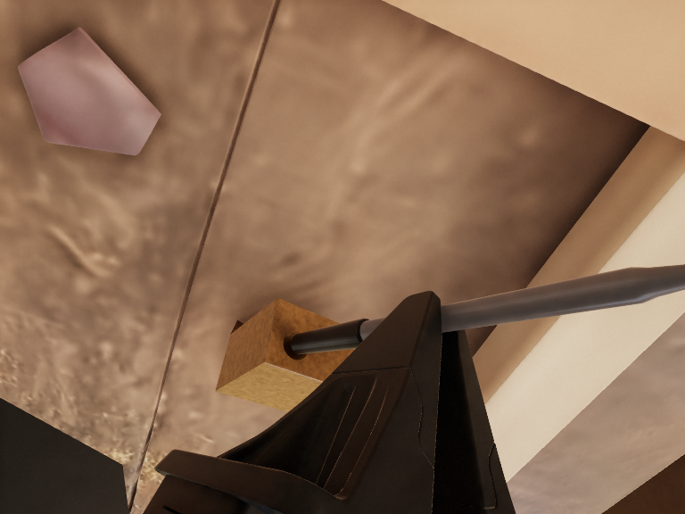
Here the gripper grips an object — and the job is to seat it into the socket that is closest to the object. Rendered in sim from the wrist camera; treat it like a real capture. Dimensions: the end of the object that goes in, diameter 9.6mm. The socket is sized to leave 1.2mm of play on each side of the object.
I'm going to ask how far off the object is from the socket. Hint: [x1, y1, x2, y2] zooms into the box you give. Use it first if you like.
[260, 290, 360, 390]
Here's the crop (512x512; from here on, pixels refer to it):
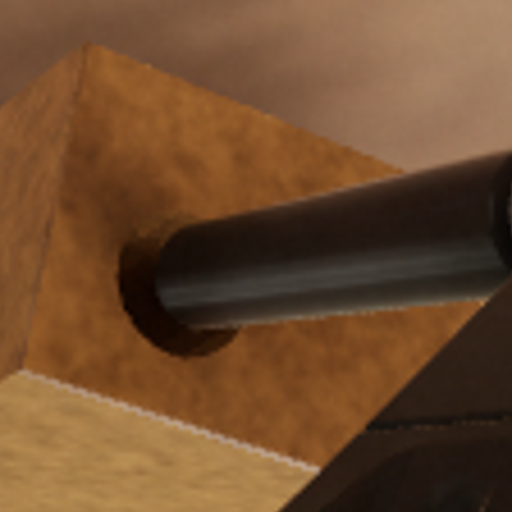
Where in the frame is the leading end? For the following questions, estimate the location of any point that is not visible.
(189, 278)
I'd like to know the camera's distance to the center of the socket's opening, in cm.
18.7 cm
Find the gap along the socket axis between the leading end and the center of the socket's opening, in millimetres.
2
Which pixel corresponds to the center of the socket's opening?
(183, 284)
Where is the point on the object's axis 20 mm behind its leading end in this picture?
(339, 252)
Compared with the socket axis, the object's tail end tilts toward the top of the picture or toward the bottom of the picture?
down
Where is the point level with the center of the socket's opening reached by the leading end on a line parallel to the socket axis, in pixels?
(179, 284)
